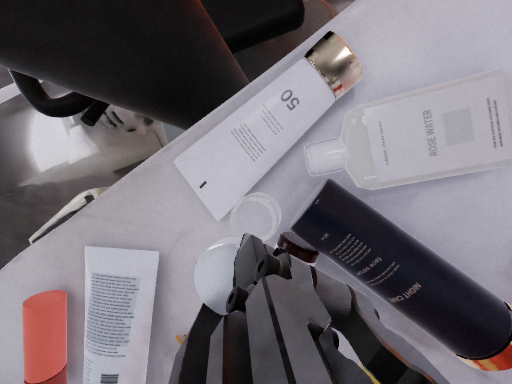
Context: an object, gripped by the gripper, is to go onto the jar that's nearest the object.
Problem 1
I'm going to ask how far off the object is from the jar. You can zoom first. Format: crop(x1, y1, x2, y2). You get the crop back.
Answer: crop(150, 140, 330, 320)
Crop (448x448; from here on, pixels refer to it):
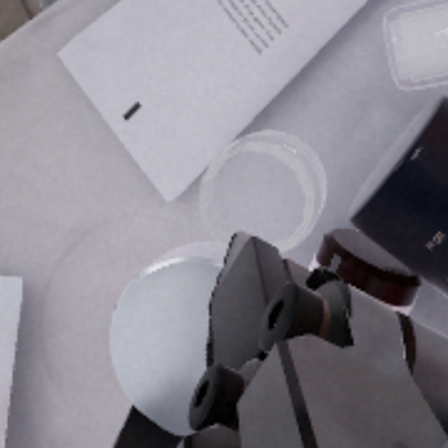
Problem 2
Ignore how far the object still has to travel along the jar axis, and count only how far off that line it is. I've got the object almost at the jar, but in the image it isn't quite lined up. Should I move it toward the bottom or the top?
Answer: top
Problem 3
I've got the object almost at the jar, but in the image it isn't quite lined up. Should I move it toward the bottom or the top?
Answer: top
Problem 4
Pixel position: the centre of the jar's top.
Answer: (253, 202)
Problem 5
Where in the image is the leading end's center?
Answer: (213, 324)
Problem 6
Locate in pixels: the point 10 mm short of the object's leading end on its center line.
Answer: (198, 345)
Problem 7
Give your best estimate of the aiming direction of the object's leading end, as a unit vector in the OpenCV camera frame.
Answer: [0.18, -0.04, 0.98]
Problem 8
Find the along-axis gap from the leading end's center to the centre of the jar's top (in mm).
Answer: 36.5
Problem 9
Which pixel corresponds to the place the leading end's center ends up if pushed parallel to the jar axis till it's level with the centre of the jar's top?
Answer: (253, 267)
